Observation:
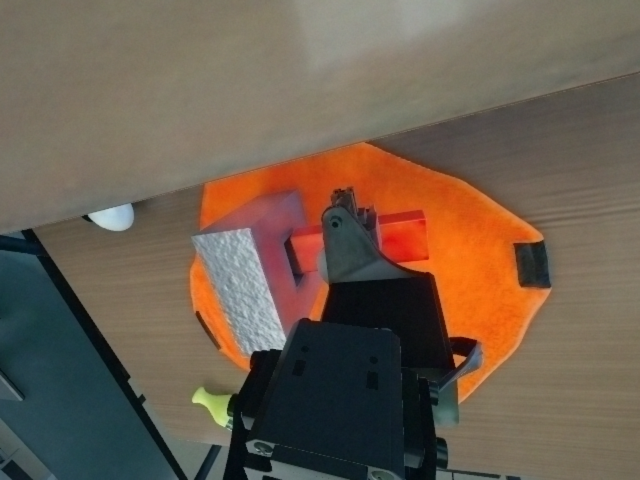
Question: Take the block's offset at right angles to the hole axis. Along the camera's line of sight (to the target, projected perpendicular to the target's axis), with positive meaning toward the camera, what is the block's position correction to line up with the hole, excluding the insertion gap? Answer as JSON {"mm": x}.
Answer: {"mm": 5}

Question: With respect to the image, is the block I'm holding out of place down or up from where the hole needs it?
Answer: up

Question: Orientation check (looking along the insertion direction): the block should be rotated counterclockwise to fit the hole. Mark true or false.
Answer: False

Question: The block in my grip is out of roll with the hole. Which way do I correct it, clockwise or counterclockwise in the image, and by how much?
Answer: Clockwise, by 5°.
